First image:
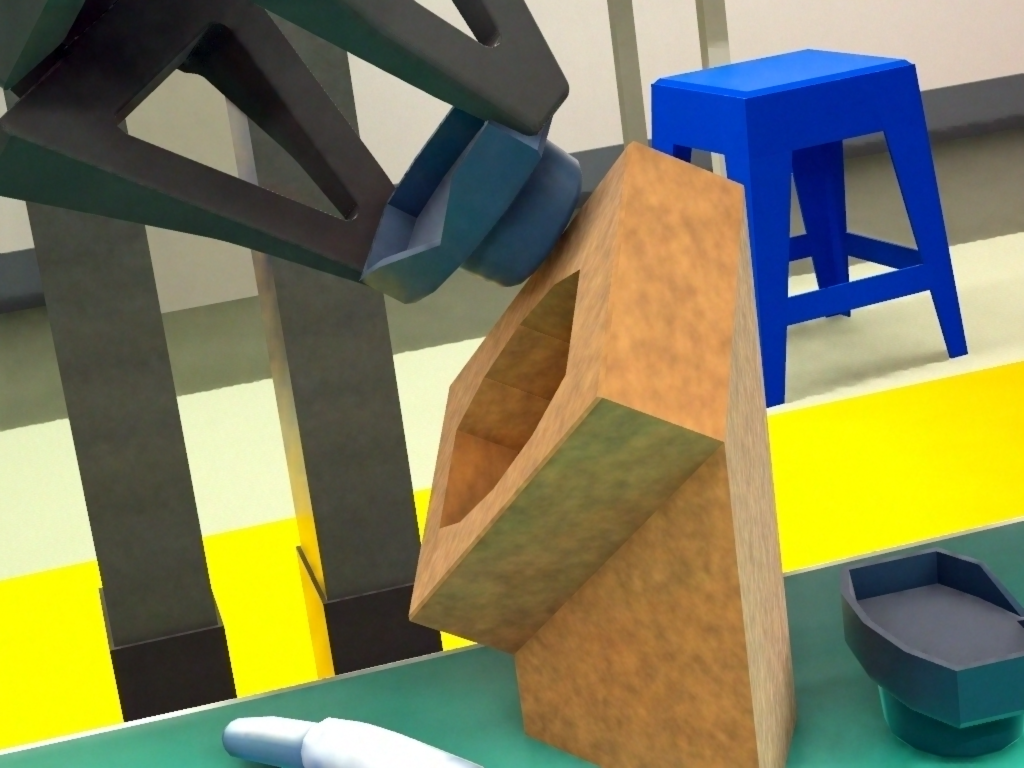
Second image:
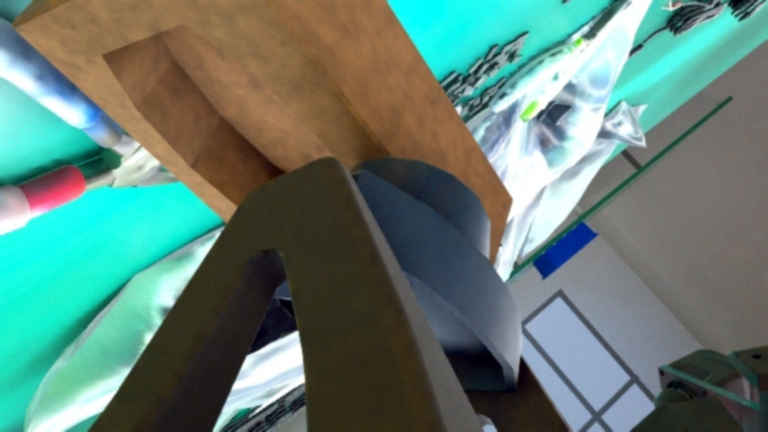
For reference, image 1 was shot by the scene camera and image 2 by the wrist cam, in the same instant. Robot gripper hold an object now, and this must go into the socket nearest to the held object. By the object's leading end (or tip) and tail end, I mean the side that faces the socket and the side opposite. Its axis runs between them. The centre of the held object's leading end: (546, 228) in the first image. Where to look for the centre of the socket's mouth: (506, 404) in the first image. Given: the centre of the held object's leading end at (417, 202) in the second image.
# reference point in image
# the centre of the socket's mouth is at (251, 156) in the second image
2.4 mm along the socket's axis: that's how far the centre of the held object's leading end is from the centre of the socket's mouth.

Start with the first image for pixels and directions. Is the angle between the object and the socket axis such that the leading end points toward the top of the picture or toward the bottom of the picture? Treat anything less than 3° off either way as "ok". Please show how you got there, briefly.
Leading end at (546, 228)
20 mm back along its center line: (449, 176)
If it were straight, that would be at (444, 188)
The difference has a component of 13.5 px toward the top of the picture
At about 5.67 px/mm, that's 13.5 / 5.67 = 2.4 mm
Its tail end leans asin(2.4 / 20) = 7° that way, so its leading end points toward the bottom of the picture
Answer: down
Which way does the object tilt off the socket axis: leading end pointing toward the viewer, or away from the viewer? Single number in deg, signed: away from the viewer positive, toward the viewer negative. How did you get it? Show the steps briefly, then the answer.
Leading end at (546, 228)
20 mm back along its center line: (449, 176)
If it were straight, that would be at (444, 188)
The difference has a component of 0.2 px toward the viewer
At about 1.11 px/mm, that's 0.2 / 1.11 = 0.2 mm
Its tail end leans asin(0.2 / 20) = 1° that way, so its leading end points away from the viewer
Answer: +1
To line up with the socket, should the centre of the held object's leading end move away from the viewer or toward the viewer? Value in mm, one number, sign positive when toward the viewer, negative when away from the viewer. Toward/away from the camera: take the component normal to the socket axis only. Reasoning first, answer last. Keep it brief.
The first image: leading end at (546, 228), socket at (506, 404)
The second image: leading end at (417, 202), socket at (251, 156)
Let g be the gap along the axis, d the offset away from the first image's camera, and s the offset downward in the first image
s ≈ -31.8 mm
In the first image it looks 4.0 mm out along the axis: 0.97 g + 0.25 d + 0.01 s = 4.0
In the second image it looks -7.0 mm out along the axis: 0.86 g - 0.48 d + 0.17 s = -7.0
Solving: g = 2.5 mm, d = 7.7 mm
Answer: +7.7
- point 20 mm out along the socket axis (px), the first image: (402, 366)
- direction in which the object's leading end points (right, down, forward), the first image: [0.86, 0.44, 0.27]
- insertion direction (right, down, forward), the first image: [0.91, 0.33, 0.25]
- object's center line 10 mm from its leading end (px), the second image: (405, 254)
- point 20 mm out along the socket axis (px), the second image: (200, 245)
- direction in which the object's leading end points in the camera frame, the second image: [0.21, -0.83, 0.51]
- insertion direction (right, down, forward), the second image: [0.33, -0.79, 0.51]
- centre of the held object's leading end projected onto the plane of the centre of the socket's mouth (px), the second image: (421, 191)
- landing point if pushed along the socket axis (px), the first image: (558, 233)
